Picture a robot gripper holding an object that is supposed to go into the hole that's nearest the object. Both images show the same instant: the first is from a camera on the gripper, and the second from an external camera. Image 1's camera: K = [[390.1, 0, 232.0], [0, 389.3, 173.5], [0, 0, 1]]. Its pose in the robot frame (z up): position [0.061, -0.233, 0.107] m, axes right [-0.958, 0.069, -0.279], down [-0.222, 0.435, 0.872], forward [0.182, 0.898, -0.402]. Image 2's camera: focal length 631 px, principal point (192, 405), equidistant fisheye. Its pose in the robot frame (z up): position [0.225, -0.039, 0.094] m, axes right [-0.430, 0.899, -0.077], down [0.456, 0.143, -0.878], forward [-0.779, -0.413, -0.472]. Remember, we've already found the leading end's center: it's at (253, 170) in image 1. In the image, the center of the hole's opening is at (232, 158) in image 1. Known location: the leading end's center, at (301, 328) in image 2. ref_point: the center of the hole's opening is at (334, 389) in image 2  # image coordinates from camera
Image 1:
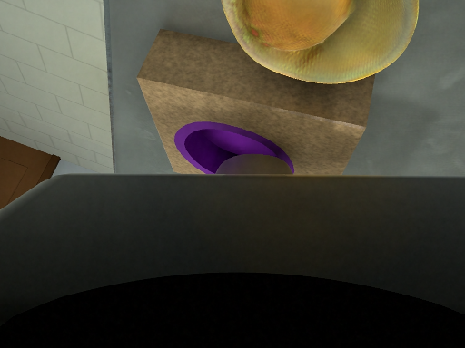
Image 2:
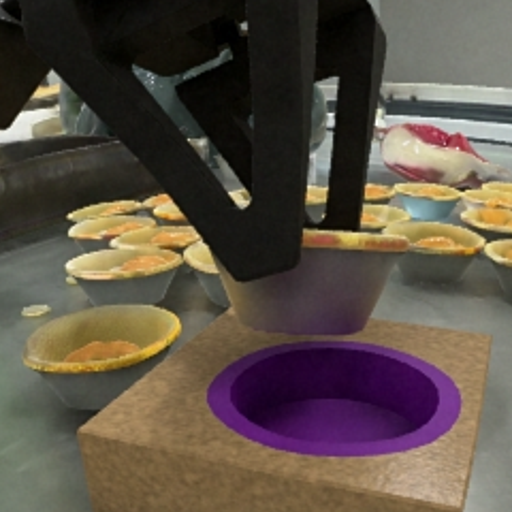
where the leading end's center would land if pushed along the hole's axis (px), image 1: (258, 152)
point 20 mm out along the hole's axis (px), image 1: (220, 196)
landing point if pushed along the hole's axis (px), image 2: (301, 361)
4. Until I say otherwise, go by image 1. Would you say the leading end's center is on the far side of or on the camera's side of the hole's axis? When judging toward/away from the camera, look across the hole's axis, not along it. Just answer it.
camera's side
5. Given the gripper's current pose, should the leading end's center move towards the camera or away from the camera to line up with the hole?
away
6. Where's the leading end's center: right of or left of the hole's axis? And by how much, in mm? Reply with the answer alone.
10.6 mm right
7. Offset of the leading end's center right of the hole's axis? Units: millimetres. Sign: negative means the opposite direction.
10.6
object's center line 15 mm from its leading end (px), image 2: (303, 268)
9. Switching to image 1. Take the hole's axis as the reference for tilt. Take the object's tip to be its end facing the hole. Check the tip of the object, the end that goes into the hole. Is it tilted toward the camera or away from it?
Away from it
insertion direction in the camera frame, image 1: [0.28, -0.87, 0.40]
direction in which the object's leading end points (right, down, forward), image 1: [0.02, -0.89, 0.46]
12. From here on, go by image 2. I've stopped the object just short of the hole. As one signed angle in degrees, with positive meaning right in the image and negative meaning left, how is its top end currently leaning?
3°
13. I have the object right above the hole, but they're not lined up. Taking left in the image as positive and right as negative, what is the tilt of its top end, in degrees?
-3°
